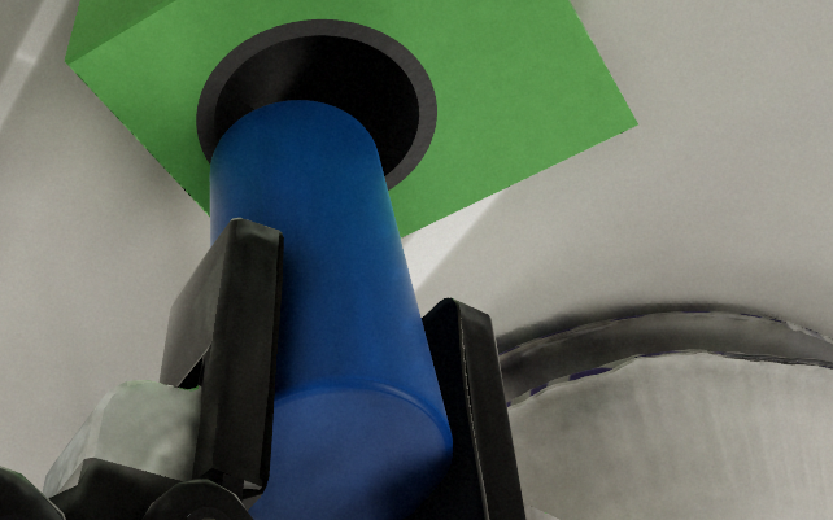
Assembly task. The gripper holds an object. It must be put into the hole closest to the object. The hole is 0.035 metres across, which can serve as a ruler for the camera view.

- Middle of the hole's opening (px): [316, 122]
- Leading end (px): [294, 169]
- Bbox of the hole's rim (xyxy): [214, 35, 419, 199]
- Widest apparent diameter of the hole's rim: 205 px
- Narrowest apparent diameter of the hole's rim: 163 px
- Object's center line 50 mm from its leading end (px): [324, 396]
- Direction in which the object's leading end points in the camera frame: [-0.05, -0.50, 0.87]
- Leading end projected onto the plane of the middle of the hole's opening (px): [294, 162]
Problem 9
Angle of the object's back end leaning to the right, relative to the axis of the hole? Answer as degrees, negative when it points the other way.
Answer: 2
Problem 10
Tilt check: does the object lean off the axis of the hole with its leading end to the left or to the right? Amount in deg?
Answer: Left, 2°
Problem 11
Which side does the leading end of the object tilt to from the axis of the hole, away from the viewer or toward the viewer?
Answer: Away
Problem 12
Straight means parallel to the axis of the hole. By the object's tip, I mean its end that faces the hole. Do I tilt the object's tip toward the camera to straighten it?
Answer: Yes.
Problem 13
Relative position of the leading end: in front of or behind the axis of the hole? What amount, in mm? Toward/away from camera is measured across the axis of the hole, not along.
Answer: Behind, 8.5 mm
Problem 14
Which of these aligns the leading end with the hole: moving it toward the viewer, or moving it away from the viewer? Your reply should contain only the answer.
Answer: Toward
